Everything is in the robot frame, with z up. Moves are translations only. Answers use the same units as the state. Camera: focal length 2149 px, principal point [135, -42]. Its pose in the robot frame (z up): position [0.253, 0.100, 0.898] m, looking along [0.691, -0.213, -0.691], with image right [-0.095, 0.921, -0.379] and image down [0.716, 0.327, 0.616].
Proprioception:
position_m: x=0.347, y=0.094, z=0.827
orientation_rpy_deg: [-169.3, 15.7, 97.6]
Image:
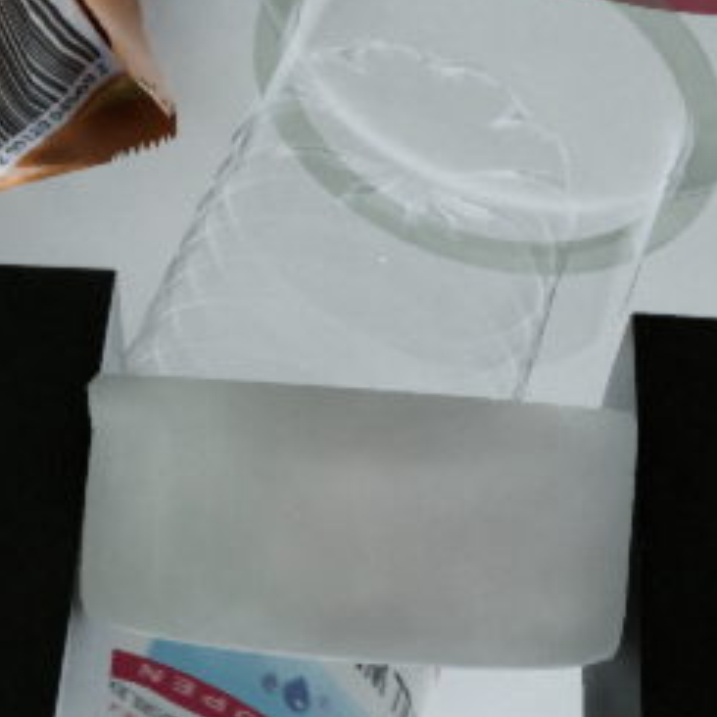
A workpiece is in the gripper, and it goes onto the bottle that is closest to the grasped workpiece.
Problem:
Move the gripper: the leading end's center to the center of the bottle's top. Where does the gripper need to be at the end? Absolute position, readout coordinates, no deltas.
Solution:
x=0.347, y=0.094, z=0.815
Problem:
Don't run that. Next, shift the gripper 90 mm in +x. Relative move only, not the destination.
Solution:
x=0.090, y=0.000, z=0.000
